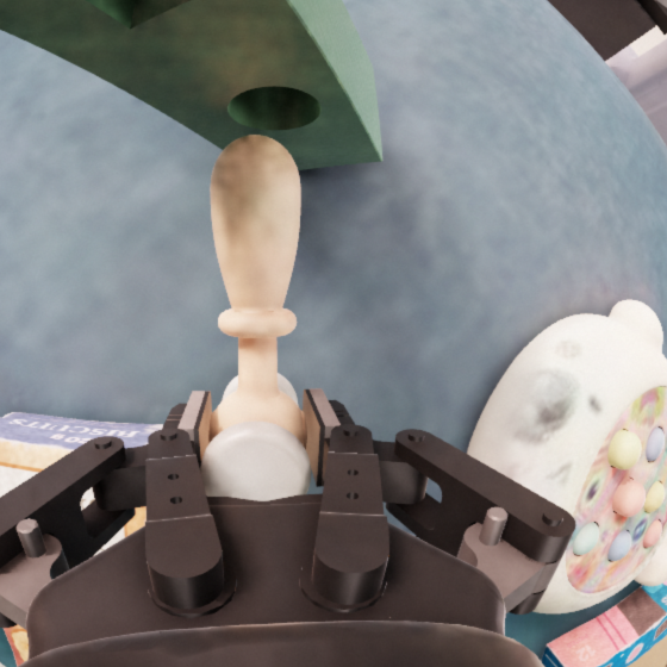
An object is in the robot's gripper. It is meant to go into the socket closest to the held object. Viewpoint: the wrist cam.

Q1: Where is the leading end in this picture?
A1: (254, 136)
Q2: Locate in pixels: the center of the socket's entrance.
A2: (274, 110)
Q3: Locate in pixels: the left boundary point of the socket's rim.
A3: (227, 110)
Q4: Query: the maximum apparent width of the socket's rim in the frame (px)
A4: 93
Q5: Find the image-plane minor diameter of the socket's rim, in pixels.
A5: 44
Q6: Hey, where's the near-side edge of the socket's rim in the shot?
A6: (275, 86)
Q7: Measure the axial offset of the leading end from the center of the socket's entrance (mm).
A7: 9.4
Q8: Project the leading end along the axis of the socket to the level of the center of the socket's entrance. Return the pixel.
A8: (254, 114)
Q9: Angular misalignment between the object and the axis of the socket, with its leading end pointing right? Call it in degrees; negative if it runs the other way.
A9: -1
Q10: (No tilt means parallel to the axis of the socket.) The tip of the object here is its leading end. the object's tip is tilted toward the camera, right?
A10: yes
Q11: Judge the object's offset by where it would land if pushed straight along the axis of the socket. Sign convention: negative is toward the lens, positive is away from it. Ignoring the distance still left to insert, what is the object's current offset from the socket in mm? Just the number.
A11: 2.9
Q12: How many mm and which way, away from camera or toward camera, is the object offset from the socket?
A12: 2.9 mm away from the camera.
